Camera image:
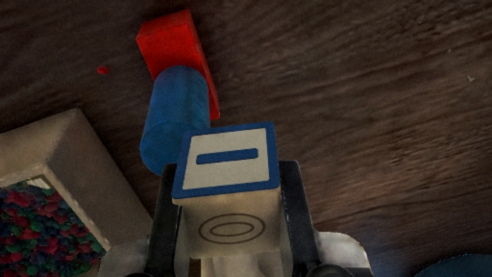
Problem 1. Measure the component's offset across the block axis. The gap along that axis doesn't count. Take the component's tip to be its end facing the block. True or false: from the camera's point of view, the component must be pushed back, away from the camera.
True

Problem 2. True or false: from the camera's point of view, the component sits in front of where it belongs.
True

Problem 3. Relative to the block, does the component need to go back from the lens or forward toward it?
Back from the lens, 13.0 mm.

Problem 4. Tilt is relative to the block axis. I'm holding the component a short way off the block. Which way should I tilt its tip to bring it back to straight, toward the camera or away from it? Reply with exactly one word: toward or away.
away

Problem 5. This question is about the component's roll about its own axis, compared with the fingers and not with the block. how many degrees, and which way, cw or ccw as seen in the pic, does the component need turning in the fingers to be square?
5° cw

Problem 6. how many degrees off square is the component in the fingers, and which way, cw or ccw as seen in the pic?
5° ccw

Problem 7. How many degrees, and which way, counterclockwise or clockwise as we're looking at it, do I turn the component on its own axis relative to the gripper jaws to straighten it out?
5 degrees clockwise

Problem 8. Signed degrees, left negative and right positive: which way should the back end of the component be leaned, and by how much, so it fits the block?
+3°

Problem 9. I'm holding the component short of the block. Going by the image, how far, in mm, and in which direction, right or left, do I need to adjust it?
21.8 mm, left
